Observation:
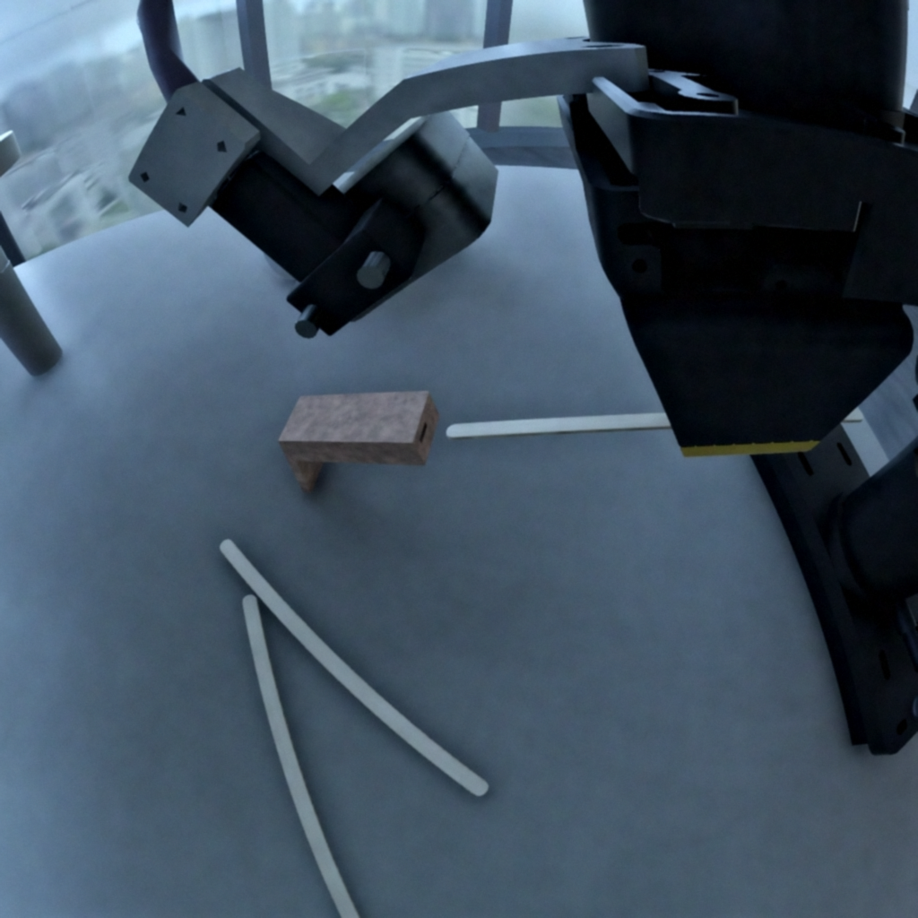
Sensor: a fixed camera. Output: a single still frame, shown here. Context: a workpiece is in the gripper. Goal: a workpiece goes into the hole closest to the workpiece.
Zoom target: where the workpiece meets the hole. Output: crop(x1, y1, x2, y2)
crop(390, 380, 550, 540)
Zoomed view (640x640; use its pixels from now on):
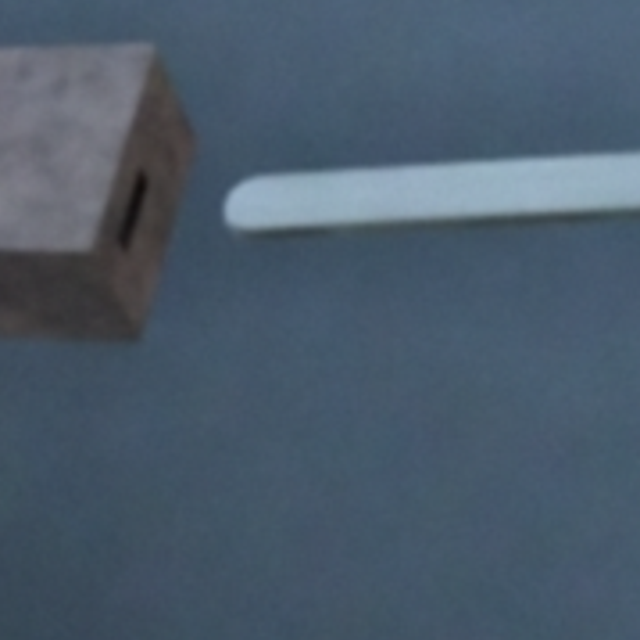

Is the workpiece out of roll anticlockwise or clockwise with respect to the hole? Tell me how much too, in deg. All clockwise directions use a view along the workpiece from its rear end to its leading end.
Clockwise, 11 degrees

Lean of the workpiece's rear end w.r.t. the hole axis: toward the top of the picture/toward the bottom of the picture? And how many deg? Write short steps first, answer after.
Leading end at (226, 209)
20 mm back along its center line: (477, 194)
If it were straight, that would be at (474, 212)
The difference has a component of 18.1 px toward the top of the picture
At about 13.21 px/mm, that's 18.1 / 13.21 = 1.4 mm
Its rear end leans asin(1.4 / 20) = 4° that way, so its leading end points toward the bottom of the picture
Answer: Up, 4 degrees

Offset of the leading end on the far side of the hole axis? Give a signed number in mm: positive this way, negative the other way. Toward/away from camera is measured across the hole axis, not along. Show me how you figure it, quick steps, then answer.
Leading end at (226, 209), hole at (133, 210)
Gap along the axis ≈ 8.1 mm
Pushed straight in, it lands at (131, 208)
Its miss has a component of 1.9 px nearer to the camera
Scale that way ≈ 4.86 px/mm
Offset = 1.9 / 4.86 = 0.4 mm
Answer: -0.4

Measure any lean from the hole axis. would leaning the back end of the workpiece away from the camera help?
no

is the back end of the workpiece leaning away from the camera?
yes

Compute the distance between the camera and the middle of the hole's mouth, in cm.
14.6 cm

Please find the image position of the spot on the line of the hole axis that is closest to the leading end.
(227, 211)
